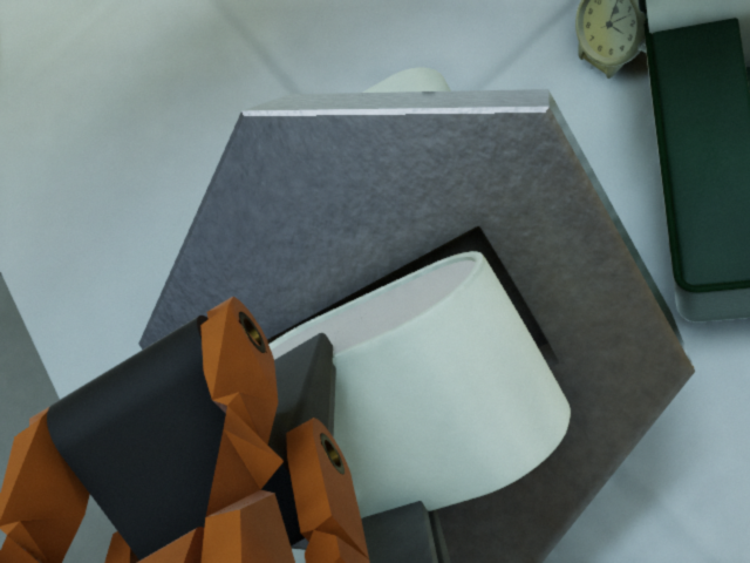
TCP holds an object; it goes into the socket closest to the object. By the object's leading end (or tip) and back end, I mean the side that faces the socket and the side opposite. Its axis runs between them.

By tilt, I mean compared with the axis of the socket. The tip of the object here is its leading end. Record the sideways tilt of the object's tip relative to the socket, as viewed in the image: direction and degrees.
Right, 5°

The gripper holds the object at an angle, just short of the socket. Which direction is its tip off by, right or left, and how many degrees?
Right, 5 degrees

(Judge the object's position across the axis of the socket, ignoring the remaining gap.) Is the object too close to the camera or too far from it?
Too close

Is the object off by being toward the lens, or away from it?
Toward the lens, 5.2 mm.

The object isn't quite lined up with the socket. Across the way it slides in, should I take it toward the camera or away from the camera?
away

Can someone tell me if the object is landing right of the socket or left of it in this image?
It's landing right of it.

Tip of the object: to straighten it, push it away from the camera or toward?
Away

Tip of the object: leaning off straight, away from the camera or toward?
Toward
